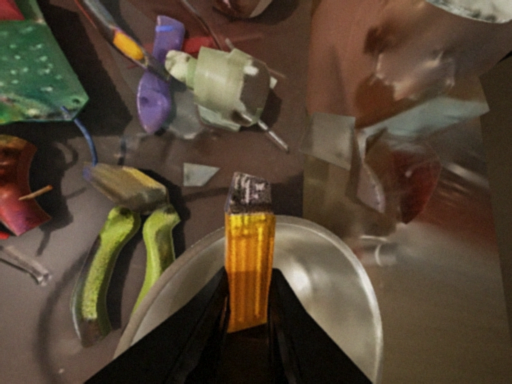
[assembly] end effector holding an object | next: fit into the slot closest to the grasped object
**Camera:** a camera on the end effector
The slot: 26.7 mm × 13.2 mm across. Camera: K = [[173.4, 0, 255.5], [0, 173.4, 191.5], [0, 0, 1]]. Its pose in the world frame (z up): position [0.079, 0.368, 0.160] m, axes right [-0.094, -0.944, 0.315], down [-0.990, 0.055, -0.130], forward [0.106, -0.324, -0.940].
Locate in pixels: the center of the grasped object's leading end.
[244, 320]

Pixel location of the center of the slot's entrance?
[248, 324]

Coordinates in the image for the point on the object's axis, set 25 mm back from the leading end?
[247, 280]

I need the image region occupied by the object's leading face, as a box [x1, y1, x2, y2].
[223, 309, 266, 334]

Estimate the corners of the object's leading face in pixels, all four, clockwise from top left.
[223, 316], [259, 309], [266, 325], [225, 334]

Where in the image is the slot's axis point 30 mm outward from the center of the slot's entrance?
[265, 283]

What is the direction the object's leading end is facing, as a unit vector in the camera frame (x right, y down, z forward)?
[-0.09, 0.98, 0.16]

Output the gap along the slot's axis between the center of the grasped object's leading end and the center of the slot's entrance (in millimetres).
3

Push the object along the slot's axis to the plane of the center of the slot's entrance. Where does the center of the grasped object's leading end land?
[242, 324]

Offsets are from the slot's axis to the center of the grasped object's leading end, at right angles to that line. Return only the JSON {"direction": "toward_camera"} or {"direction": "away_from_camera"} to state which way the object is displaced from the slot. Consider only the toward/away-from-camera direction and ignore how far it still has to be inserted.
{"direction": "toward_camera"}

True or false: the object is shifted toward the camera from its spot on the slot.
True

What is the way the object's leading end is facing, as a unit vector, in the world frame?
[-0.95, 0.08, -0.31]

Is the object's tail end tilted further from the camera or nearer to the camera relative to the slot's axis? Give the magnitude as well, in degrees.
2 deg further

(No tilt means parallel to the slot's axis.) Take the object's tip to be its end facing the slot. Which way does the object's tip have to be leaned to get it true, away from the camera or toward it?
Away

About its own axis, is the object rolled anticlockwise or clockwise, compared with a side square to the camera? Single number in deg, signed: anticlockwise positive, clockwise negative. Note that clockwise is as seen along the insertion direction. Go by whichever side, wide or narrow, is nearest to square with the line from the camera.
18

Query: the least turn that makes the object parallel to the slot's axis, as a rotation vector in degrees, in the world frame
[2, -10, -10]

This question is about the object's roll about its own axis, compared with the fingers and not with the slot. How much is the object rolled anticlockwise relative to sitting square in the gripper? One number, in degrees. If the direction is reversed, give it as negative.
19

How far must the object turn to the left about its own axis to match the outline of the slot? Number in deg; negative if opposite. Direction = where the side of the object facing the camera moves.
11

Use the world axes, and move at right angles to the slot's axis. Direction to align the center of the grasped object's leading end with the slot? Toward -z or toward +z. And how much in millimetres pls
0 mm

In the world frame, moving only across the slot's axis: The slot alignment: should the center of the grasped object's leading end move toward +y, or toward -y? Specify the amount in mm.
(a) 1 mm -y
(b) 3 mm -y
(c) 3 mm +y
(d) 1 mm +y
b

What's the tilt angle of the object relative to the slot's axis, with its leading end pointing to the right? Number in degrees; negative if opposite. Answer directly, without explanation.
14

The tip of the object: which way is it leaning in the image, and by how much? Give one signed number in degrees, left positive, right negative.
-14°

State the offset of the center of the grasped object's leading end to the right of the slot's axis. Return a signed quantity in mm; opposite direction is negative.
-3

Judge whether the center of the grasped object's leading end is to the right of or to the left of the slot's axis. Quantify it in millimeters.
3 mm left
